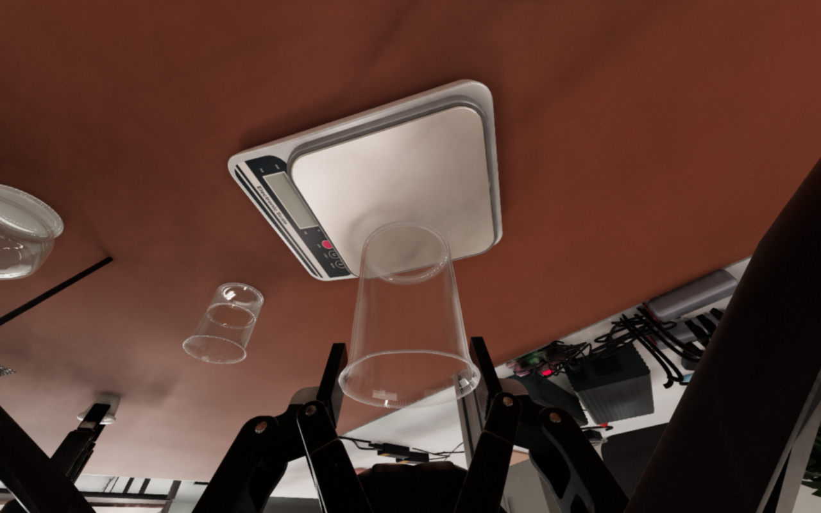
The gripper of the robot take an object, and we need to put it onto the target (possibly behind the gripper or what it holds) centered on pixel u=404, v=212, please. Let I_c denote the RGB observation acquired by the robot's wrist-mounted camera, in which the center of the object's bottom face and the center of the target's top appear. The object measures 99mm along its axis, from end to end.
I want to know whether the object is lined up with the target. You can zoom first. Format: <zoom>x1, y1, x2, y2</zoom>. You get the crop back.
<zoom>160, 23, 650, 513</zoom>
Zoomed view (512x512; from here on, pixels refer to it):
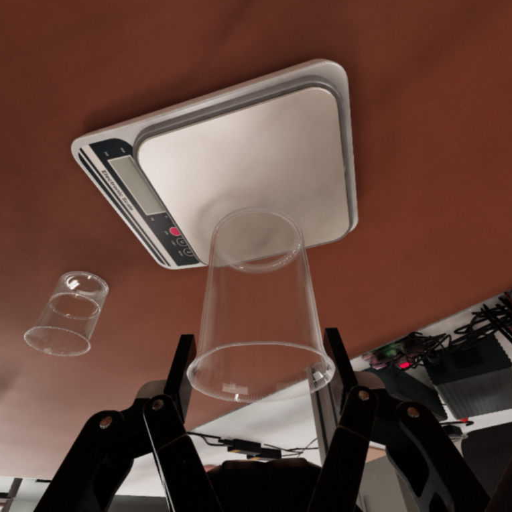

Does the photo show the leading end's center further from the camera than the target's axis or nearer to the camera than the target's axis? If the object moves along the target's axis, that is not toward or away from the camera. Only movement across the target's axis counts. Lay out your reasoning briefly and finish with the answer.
Leading end at [257, 240], target at [255, 197]
Gap along the axis ≈ 30.1 mm
Pushed straight on, it lands at [255, 214]
Its miss has a component of 16.8 px further from the camera
Scale that way ≈ 1.03 px/mm
Offset = 16.8 / 1.03 = 16.3 mm
Final answer: further

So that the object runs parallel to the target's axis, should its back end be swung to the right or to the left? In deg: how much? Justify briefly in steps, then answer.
Leading end at [257, 240]
50 mm back along its center line: [259, 297]
If it were straight, that would be at [260, 296]
The difference has a component of 1.6 px to the left
At about 1.63 px/mm, that's 1.6 / 1.63 = 1.0 mm
Its back end leans asin(1.0 / 50) = 1° that way, so its leading end points to the right
Final answer: 1° right

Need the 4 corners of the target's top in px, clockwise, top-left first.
[125, 144], [336, 77], [352, 237], [206, 270]

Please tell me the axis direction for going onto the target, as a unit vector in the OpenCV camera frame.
[-0.05, -0.70, 0.72]

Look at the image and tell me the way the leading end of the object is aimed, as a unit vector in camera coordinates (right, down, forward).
[-0.03, -0.71, 0.71]

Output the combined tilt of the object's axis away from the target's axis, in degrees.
1
